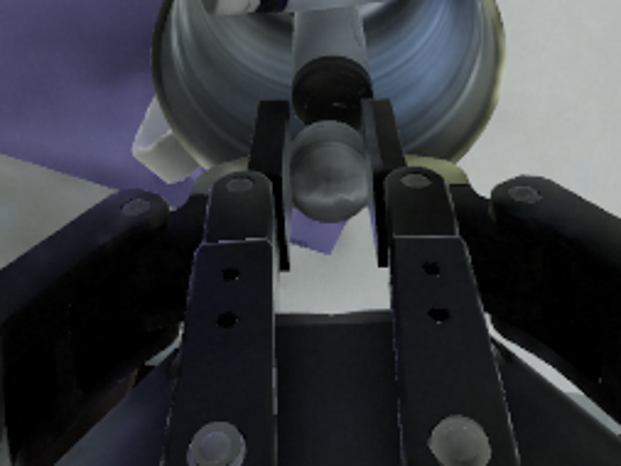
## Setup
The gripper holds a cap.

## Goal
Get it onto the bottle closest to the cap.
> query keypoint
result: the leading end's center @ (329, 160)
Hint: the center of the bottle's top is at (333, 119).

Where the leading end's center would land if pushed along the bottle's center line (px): (327, 128)
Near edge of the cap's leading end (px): (326, 120)
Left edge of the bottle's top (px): (304, 120)
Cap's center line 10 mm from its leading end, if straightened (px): (330, 186)
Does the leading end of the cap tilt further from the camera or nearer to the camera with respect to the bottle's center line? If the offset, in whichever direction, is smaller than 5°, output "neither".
Further
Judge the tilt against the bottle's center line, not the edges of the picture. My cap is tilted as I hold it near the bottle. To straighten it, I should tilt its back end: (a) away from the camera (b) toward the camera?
a
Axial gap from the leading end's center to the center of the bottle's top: 13.7 mm
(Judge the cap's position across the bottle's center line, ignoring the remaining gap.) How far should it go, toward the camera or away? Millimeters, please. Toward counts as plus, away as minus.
+2.8 mm
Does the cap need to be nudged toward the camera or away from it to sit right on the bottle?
Toward it
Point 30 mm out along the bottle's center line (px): (338, 194)
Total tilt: 15.2°
